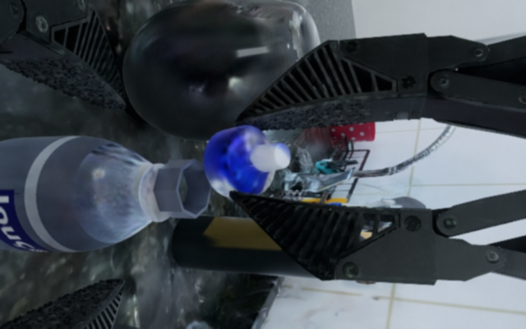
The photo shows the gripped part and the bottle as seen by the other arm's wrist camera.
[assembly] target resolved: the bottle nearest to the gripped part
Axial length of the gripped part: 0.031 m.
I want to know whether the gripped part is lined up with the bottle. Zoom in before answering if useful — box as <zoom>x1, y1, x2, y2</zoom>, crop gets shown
<zoom>130, 80, 320, 270</zoom>
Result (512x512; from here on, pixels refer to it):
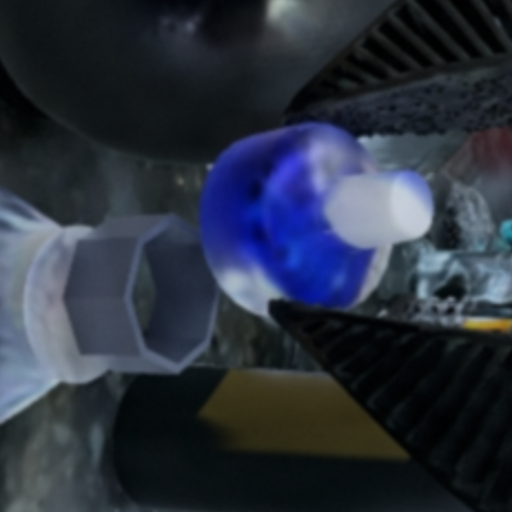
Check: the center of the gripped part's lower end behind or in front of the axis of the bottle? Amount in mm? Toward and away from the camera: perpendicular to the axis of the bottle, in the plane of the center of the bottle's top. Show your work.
Leading end at (268, 226), bottle at (175, 293)
Gap along the axis ≈ 8.0 mm
Pushed straight on, it lands at (227, 227)
Its miss has a component of 53.5 px away from the viewer
Scale that way ≈ 3.61 px/mm
Offset = 53.5 / 3.61 = 14.8 mm
Answer: Behind, 14.8 mm
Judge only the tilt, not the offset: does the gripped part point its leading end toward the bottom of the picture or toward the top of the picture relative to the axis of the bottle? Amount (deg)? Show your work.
Leading end at (268, 226)
30 mm back along its center line: (409, 204)
If it were straight, that would be at (437, 217)
The difference has a component of 12.4 px toward the top of the picture
At about 6.73 px/mm, that's 12.4 / 6.73 = 1.8 mm
Its rear end leans asin(1.8 / 30) = 3° that way, so its leading end points toward the bottom of the picture
Answer: Down, 3°
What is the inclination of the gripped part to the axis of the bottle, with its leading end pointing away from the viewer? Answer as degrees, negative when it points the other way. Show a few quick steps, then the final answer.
If it were straight, the gripped part would be seen about 59° from end-on
It's seen about 43° from end-on
Its rear end leans 59 - 43 = 16° toward the viewer, so its leading end points away from the viewer
Answer: +16
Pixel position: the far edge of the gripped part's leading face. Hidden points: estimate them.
(330, 224)
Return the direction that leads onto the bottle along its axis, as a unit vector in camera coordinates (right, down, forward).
[-0.89, 0.04, 0.45]
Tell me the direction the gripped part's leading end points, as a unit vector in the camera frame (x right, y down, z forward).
[-0.74, 0.10, 0.66]
